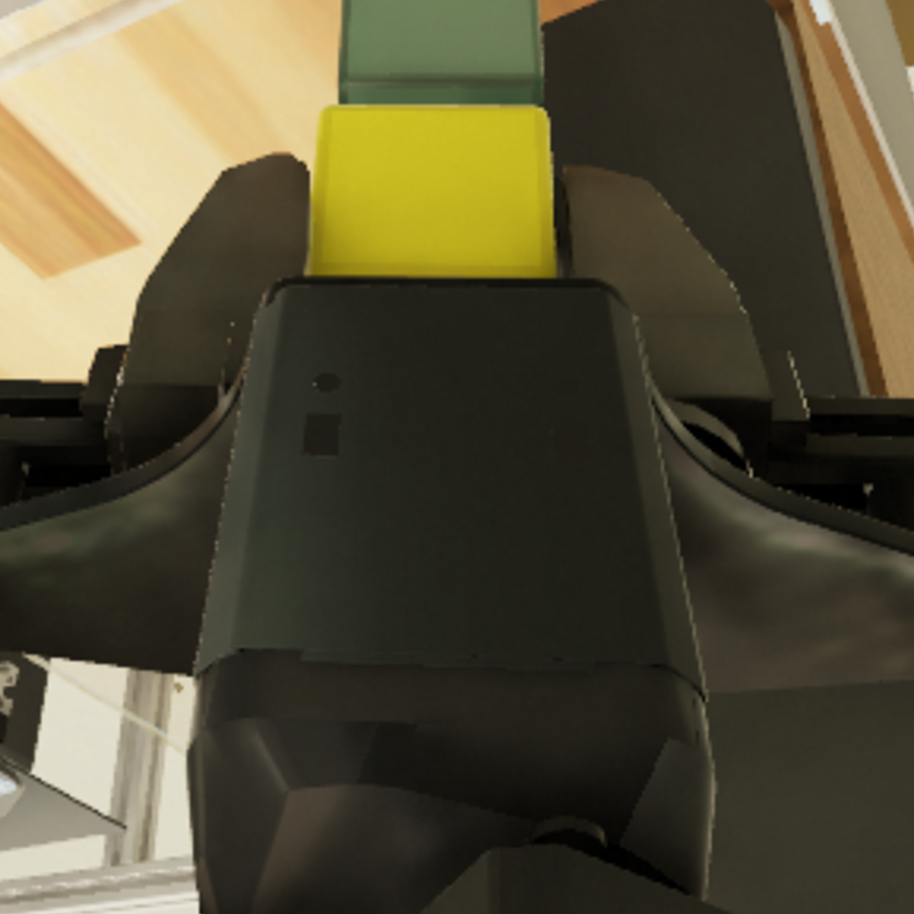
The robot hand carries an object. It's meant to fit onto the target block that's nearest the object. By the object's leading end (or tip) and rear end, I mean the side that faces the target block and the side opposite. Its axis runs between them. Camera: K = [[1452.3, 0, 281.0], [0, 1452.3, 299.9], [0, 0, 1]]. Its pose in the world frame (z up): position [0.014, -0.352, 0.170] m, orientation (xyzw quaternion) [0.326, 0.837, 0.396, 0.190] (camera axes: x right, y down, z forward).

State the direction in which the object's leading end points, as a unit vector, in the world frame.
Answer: [-0.01, 0.01, -1.00]
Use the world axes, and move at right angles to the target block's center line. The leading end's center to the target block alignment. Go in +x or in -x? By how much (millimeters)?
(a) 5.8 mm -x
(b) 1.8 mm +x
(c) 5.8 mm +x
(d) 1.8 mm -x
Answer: d
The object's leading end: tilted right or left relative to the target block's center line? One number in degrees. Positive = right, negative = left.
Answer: +1
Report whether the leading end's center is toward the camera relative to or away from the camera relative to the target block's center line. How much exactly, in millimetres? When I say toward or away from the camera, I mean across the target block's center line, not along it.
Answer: 0.8 mm away
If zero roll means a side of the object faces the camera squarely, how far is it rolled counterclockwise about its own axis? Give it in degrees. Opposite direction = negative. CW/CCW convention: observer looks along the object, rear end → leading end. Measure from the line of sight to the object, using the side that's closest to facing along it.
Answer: -1
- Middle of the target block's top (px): [438, 154]
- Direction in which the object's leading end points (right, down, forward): [0.07, -0.79, 0.62]
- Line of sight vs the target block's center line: 46 deg
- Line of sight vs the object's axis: 50 deg
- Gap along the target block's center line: 18.5 mm
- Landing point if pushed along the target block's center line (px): [427, 158]
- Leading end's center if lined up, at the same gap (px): [439, 251]
